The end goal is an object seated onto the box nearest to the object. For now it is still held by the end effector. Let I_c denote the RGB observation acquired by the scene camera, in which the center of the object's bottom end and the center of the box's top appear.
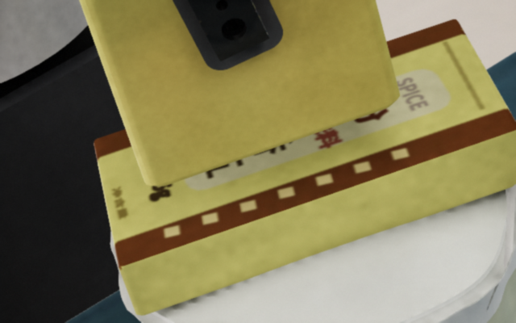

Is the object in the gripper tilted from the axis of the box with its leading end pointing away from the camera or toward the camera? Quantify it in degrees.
0°

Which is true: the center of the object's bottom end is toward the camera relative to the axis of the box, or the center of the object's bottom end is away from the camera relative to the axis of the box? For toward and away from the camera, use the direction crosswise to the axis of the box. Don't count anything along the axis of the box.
away

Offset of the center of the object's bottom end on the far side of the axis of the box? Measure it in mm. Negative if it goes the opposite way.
7

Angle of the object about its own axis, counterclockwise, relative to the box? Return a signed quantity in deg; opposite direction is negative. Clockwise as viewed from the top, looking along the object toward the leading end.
1

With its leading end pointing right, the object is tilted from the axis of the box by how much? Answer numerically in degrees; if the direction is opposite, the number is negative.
0

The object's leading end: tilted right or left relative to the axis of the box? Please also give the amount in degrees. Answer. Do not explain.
0°

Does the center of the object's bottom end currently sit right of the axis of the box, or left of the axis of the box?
left

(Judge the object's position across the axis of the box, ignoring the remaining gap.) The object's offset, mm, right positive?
-8 mm

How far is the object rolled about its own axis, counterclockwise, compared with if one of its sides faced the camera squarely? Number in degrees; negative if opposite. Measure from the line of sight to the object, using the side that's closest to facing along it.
2
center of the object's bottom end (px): (249, 80)
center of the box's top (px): (295, 135)
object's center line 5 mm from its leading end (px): (245, 67)
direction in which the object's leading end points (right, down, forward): [0.25, 0.74, 0.63]
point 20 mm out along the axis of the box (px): (280, 83)
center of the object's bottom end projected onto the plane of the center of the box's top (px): (265, 130)
